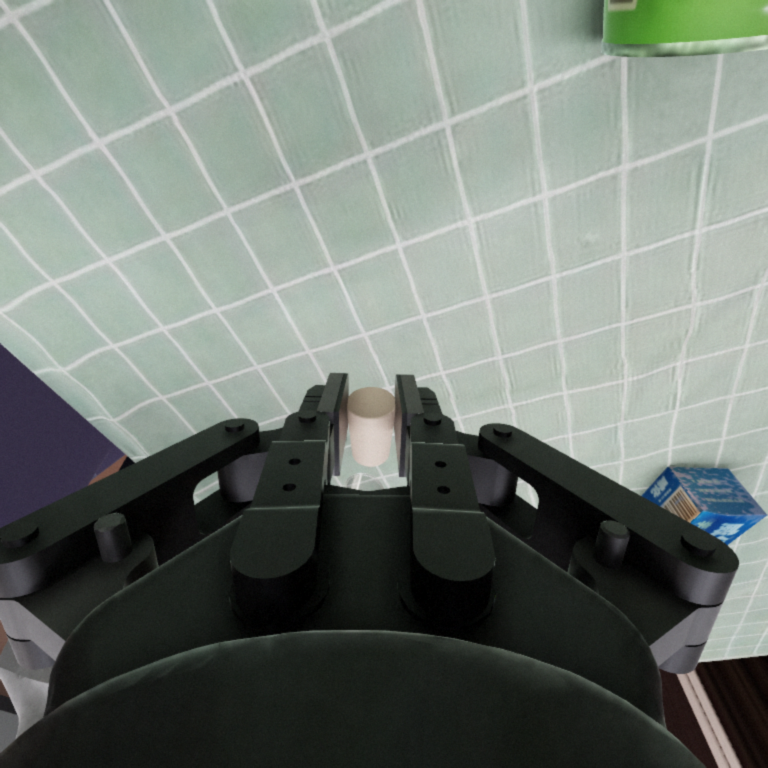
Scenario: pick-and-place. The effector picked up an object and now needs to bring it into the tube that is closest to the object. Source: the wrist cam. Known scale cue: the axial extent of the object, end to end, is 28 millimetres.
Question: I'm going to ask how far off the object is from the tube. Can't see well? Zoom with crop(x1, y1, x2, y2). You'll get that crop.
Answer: crop(260, 380, 430, 550)
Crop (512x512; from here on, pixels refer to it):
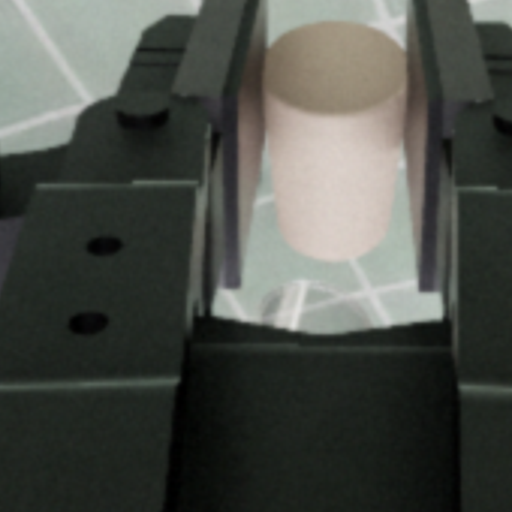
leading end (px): [333, 220]
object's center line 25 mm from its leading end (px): [335, 82]
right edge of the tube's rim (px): [368, 350]
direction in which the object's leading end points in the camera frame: [-0.03, 0.79, 0.61]
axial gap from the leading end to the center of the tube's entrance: 26 mm
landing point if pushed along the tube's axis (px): [299, 329]
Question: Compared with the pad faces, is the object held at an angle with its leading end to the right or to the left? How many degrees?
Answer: 0°
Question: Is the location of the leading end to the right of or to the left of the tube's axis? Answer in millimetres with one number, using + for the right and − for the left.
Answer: -2
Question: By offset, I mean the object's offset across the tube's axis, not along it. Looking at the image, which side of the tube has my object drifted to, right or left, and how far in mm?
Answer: Left, 2 mm
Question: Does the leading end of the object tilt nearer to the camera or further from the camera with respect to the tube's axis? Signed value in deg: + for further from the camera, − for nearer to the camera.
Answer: -1
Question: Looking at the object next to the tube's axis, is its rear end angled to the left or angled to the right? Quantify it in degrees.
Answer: left, 12°
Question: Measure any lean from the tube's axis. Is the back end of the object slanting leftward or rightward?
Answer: It slants leftward.
